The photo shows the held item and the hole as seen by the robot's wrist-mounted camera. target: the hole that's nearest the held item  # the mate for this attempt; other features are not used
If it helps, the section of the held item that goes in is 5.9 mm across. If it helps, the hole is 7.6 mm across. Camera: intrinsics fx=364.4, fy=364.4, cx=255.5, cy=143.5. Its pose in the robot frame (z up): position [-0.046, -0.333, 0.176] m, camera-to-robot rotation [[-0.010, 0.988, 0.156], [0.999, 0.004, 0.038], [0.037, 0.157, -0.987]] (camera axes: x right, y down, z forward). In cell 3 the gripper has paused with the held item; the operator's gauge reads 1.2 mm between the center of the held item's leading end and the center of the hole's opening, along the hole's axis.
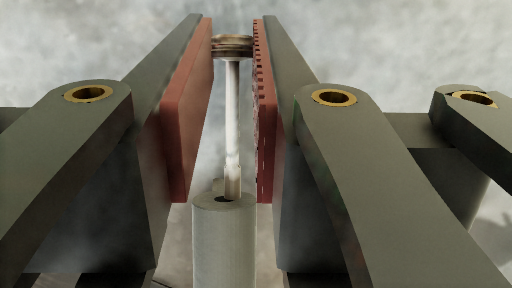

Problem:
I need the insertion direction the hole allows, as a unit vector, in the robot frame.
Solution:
[1.00, 0.00, 0.00]

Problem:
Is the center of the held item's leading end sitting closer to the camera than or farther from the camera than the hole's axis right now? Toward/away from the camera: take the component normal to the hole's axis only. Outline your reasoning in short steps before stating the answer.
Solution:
Leading end at [232, 197], hole at [224, 199]
Gap along the axis ≈ 1.2 mm
Pushed straight in, it lands at [232, 200]
Its miss has a component of 1.8 px closer to the camera
Scale that way ≈ 0.86 px/mm
Offset = 1.8 / 0.86 = 2.1 mm
=> Closer

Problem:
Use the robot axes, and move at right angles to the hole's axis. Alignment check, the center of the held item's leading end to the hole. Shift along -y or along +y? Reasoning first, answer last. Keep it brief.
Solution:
Move right ≈ -2.8 mm, along [0.00, 1.00, -0.04]
Move farther from the camera ≈ 2.1 mm, along [0.00, -0.04, -1.00]
y: -2.8 × 1.0 + 2.1 × -0.04 = -2.9 mm
=> -y

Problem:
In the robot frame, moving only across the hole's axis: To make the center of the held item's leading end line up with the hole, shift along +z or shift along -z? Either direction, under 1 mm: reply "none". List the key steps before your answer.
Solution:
Move right ≈ -2.8 mm, along [0.00, 1.00, -0.04]
Move farther from the camera ≈ 2.1 mm, along [0.00, -0.04, -1.00]
z: -2.8 × -0.04 + 2.1 × -1.0 = -2.0 mm
=> -z

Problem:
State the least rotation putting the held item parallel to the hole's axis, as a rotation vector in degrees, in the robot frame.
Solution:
[0, -1, 0]

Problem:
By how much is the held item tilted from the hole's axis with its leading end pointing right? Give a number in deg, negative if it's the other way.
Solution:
0

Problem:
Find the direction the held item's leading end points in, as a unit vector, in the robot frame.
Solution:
[1.00, 0.00, -0.01]
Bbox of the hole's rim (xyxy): [213, 195, 235, 202]
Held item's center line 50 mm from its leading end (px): [232, 52]
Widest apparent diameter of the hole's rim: 21 px
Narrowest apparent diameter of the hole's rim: 6 px
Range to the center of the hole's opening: 13.4 cm
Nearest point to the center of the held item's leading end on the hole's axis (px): [224, 195]
